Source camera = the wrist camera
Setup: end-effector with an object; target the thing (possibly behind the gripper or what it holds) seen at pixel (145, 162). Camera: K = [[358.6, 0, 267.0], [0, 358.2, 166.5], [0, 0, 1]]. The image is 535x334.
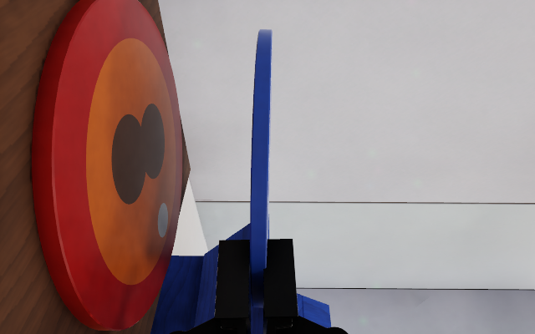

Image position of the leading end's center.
x=258, y=168
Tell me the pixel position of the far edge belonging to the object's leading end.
x=261, y=167
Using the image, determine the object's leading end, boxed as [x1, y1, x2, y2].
[249, 29, 262, 306]
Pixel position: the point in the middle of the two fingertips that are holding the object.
x=256, y=241
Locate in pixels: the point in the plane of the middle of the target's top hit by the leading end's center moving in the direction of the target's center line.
x=164, y=167
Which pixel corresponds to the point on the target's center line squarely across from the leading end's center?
x=256, y=162
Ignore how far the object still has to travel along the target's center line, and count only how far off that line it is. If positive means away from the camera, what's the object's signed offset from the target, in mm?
+19.8 mm
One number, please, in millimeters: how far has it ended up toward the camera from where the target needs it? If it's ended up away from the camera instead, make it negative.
-19.8 mm
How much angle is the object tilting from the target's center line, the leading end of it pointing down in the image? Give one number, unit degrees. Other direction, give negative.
-1
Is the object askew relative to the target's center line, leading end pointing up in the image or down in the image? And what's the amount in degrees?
1° up
